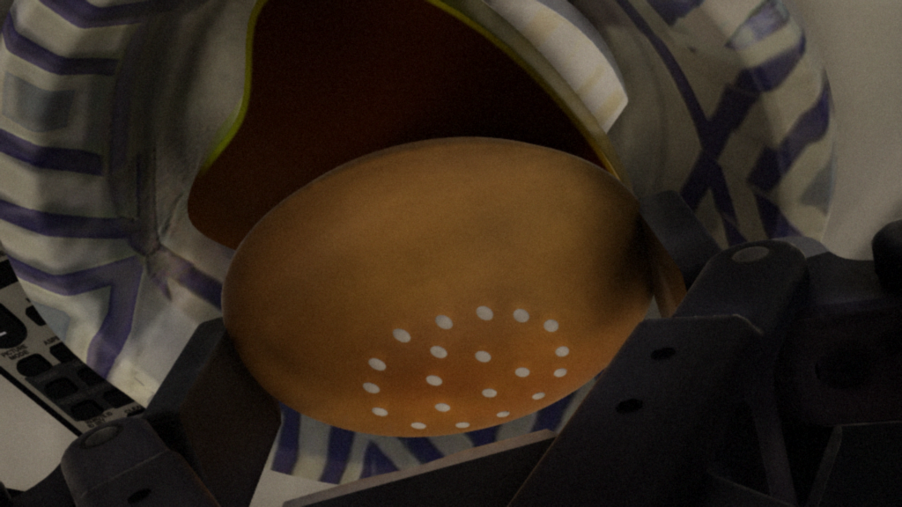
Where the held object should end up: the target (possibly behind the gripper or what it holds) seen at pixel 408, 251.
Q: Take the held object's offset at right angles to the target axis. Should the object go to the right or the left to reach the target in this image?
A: The left

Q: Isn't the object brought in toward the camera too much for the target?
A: Yes

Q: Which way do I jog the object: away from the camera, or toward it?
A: away

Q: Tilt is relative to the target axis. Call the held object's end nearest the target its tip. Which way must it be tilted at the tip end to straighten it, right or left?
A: right

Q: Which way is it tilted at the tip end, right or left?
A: left

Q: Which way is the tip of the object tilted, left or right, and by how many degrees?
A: Left, 9 degrees

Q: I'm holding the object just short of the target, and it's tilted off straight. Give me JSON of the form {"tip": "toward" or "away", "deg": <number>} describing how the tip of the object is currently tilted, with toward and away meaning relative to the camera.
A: {"tip": "toward", "deg": 9}

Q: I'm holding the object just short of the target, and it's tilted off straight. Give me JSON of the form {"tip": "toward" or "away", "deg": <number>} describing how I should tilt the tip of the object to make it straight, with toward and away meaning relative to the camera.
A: {"tip": "away", "deg": 9}

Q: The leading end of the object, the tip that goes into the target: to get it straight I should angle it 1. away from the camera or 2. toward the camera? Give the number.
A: 1
